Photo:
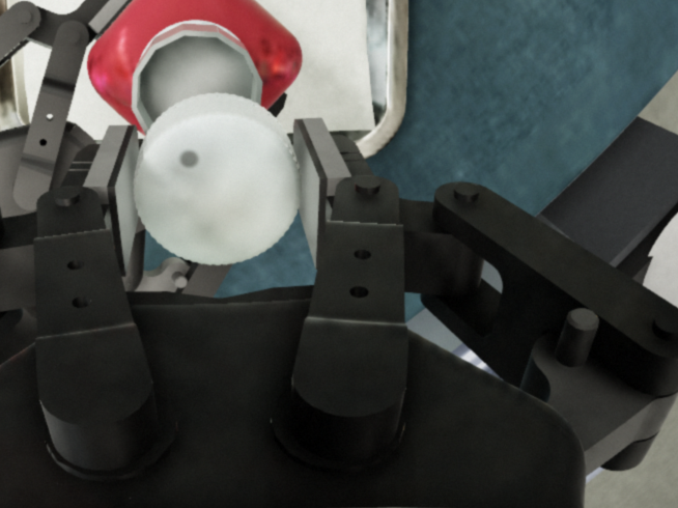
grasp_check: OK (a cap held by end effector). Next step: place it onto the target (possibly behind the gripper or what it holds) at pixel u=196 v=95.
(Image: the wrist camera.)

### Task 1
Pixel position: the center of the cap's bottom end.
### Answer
[216, 166]

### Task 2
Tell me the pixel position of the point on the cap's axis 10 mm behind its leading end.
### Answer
[217, 181]

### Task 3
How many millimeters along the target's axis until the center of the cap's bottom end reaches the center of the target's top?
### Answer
Hard to tell from nearly end-on: probably 0 to 18 mm. A side view would settle it.

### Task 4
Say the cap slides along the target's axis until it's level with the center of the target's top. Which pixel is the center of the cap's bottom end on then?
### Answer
[215, 159]

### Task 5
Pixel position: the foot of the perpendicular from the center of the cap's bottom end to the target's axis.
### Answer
[196, 100]

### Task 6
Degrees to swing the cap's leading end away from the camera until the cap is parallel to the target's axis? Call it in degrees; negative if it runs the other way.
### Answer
1.0

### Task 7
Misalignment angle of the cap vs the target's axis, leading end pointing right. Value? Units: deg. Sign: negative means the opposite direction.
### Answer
0.8

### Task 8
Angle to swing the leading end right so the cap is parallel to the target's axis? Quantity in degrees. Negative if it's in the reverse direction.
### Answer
-0.8

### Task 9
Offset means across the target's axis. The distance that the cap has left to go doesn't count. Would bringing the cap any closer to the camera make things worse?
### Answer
No

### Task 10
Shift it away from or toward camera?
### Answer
Toward
